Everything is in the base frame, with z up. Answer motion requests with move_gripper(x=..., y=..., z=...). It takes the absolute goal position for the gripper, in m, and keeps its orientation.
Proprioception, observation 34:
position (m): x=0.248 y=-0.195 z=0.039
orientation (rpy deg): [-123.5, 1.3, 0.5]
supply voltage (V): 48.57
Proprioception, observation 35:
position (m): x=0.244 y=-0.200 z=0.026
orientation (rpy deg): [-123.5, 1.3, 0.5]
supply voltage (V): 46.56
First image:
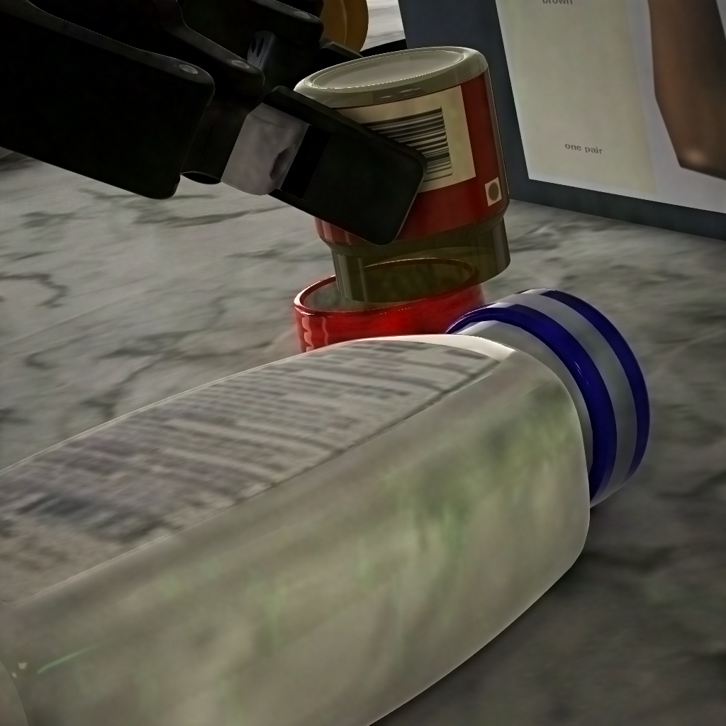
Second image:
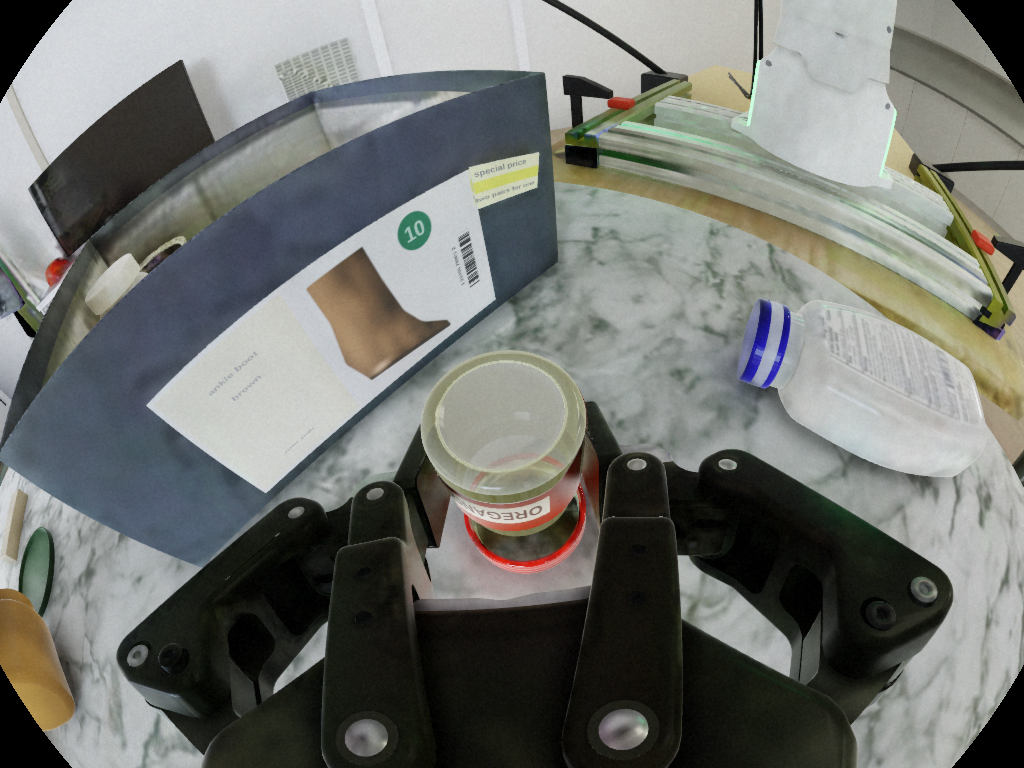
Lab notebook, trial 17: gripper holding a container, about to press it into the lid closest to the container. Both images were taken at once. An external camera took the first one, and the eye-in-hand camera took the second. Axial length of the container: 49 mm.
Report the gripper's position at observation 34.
x=0.248 y=-0.195 z=0.039
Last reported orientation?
[-123.5, 1.3, 0.5]
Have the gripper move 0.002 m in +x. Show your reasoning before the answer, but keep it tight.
Now at x=0.244 y=-0.200 z=0.026
Move by x=0.002 y=0.000 z=0.000
x: 0.244 + 0.002 = 0.246
y: -0.200 + 0.000 = -0.200
z: 0.026 + 0.000 = 0.026
=> move_gripper(x=0.246, y=-0.200, z=0.026)
